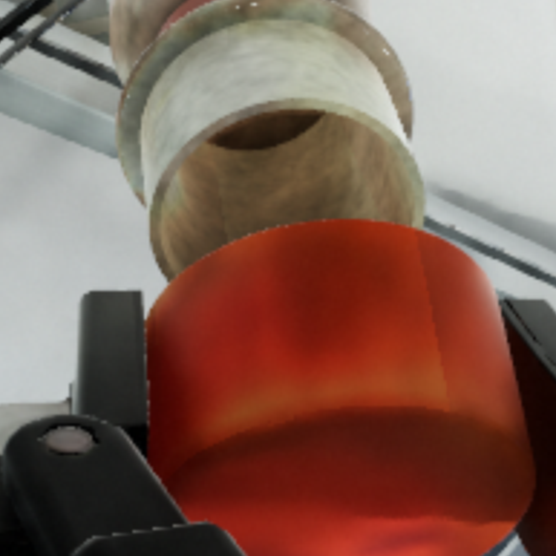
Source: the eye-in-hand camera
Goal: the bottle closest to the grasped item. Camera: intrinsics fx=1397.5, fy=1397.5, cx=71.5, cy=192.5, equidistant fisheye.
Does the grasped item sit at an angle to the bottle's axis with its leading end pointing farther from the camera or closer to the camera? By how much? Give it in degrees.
closer, 13.2 deg

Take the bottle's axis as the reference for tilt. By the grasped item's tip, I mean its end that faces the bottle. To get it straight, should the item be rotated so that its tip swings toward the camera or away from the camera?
Away from the camera

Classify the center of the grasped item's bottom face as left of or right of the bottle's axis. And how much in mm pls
right, 1 mm

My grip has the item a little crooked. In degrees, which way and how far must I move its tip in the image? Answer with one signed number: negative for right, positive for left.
4.5°

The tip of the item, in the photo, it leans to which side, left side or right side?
right

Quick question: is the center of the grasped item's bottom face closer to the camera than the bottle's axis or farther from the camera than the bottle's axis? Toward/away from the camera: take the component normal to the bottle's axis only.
closer

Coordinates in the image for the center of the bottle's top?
(288,220)

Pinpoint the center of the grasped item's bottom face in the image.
(320,337)

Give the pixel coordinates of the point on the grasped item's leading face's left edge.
(144,367)

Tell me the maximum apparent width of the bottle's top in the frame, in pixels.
280 px

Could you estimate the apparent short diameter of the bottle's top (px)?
229 px

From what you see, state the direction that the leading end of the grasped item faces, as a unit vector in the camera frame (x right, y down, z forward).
[0.01, -0.73, 0.68]

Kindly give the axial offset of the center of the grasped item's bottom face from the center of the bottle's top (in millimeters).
27 mm

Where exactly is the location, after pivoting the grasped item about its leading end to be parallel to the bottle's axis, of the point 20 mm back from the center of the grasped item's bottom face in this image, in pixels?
(347,454)

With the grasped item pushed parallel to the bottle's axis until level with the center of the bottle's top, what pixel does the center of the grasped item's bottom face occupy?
(289,209)
